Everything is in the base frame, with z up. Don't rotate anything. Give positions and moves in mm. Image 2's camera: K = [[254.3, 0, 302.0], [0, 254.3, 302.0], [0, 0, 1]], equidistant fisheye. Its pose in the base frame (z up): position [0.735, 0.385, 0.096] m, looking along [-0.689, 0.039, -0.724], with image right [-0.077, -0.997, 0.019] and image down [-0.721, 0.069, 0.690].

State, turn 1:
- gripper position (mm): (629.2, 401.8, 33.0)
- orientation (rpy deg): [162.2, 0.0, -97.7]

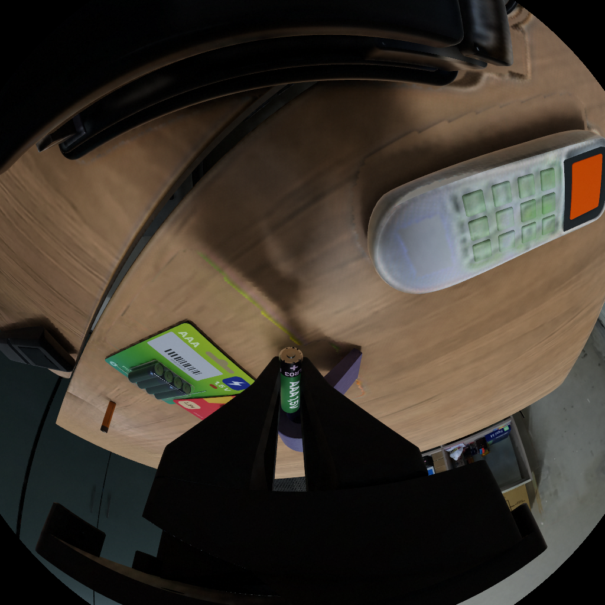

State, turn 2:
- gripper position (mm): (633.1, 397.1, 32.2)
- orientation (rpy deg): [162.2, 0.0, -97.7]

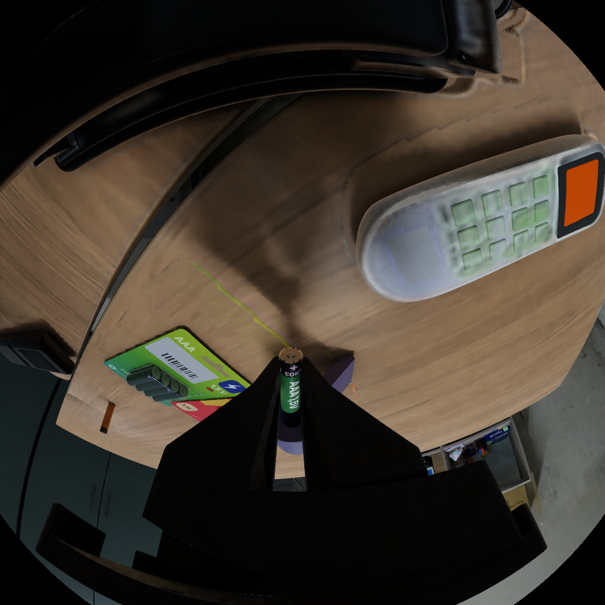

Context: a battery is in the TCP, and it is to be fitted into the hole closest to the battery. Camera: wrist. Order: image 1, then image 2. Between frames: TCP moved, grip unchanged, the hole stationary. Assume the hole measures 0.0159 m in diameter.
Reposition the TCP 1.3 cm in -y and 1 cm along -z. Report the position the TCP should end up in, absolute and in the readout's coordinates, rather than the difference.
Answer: (633.1, 384.1, 22.2)

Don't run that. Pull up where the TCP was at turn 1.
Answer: (629.2, 401.8, 33.0)

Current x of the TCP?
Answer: 633.1 mm

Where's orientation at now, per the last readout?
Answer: [162.2, 0.0, -97.7]
